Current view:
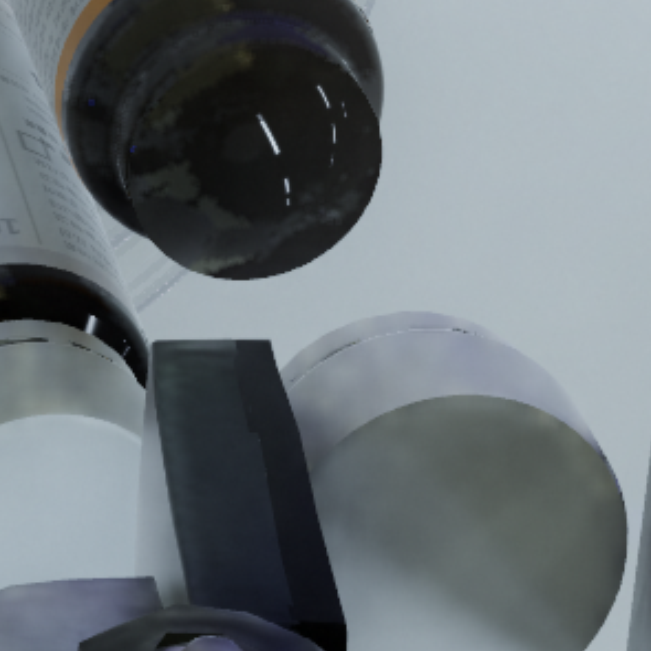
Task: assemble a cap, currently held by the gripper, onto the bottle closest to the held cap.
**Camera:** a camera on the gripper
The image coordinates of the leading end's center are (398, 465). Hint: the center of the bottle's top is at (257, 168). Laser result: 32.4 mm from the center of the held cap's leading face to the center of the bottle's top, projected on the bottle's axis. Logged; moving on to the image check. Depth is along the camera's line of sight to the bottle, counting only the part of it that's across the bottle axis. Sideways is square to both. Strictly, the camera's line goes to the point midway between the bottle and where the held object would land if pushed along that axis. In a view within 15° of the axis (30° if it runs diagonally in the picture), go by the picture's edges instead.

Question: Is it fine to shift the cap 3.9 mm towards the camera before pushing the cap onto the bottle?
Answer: Not yet. Swing the cap's tail end 10.1 degrees away from the camera, pivoting on its leading end. Then make that move, and slide it straight on.
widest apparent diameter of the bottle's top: 261 px
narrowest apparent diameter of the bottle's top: 218 px
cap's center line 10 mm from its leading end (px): (437, 536)
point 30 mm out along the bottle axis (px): (371, 396)
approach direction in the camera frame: [-0.17, -0.50, 0.85]
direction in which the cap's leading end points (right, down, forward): [-0.11, -0.35, 0.93]
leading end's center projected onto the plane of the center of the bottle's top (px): (273, 213)
